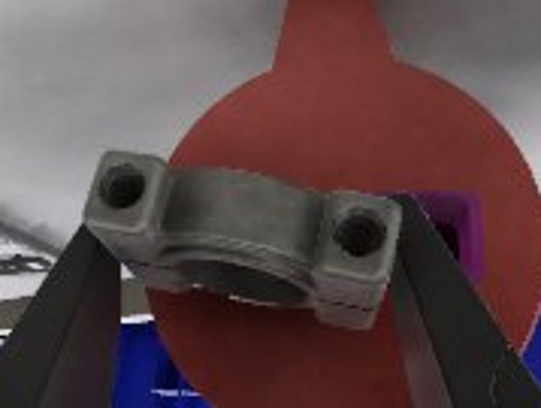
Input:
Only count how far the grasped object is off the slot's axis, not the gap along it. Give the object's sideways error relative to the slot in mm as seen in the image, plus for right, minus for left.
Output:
-16.8 mm
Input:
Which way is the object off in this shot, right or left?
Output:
It's off to the left.
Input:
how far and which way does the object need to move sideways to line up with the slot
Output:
16.8 mm right
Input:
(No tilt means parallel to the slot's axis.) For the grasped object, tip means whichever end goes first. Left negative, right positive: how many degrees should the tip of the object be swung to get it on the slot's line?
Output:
6°
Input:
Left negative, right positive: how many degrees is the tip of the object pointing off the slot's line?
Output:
-6°
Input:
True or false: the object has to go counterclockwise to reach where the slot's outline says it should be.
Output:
True.
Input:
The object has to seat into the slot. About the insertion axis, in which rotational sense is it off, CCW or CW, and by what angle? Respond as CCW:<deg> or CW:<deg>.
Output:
CW:13
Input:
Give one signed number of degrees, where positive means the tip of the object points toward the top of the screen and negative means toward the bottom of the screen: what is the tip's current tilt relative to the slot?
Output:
-6
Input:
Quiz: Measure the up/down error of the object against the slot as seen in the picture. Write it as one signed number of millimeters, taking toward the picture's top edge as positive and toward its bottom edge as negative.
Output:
-7.3 mm
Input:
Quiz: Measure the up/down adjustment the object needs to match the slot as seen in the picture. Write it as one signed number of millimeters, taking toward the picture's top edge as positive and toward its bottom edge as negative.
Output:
+7.3 mm
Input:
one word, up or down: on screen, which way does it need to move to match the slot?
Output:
up
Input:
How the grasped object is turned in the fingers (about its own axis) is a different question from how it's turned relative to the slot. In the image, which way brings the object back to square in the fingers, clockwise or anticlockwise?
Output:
anticlockwise
